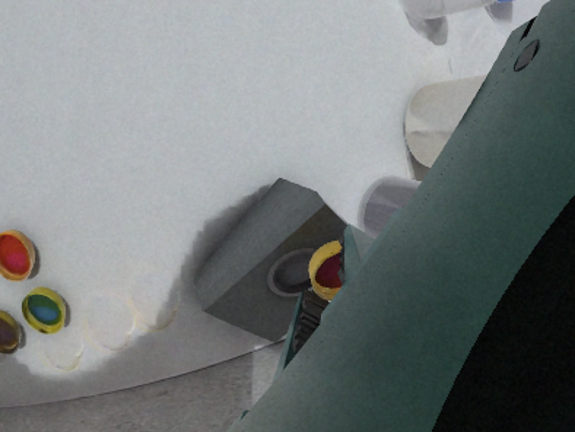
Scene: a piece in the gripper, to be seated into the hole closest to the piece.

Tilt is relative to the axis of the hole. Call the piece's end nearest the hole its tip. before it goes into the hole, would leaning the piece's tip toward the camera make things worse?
no
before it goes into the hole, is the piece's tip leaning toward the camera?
no
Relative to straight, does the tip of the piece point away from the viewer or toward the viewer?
away
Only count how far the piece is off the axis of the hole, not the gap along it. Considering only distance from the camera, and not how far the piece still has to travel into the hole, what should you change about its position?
Move it farther from the camera
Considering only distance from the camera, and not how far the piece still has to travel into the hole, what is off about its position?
It is too close to the camera
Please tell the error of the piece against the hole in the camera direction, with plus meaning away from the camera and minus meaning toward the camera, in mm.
-14.4 mm
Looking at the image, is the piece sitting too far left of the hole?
No
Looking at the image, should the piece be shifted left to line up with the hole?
Yes
